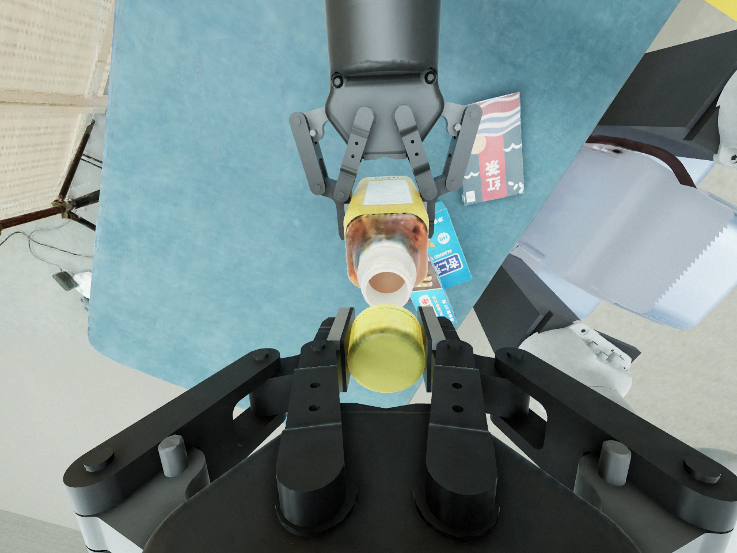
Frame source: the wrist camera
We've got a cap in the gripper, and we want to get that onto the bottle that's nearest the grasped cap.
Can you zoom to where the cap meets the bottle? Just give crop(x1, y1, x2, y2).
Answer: crop(290, 240, 430, 380)
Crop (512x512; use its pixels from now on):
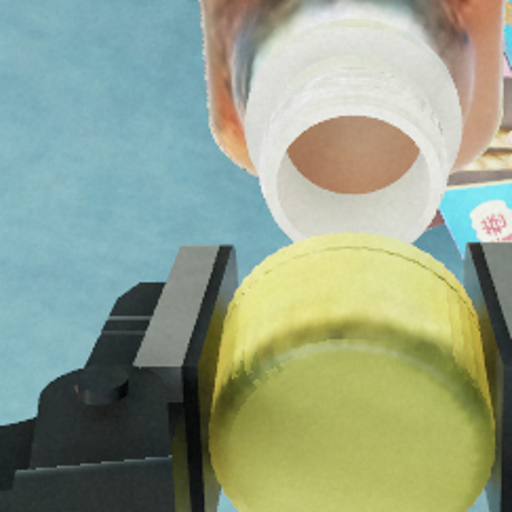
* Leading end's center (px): (350, 339)
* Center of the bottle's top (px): (353, 185)
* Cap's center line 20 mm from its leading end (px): (351, 449)
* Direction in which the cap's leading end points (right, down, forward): [0.04, -0.42, 0.90]
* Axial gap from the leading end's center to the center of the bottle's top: 28.8 mm
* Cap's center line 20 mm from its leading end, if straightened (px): (350, 448)
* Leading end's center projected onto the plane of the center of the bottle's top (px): (351, 223)
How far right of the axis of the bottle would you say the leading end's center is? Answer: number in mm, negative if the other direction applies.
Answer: -0.3
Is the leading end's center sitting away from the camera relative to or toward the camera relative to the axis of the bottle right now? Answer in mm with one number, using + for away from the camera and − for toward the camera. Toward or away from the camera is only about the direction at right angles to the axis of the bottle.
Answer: 6.0
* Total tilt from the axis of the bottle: 0 degrees
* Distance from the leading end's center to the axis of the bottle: 6.1 mm
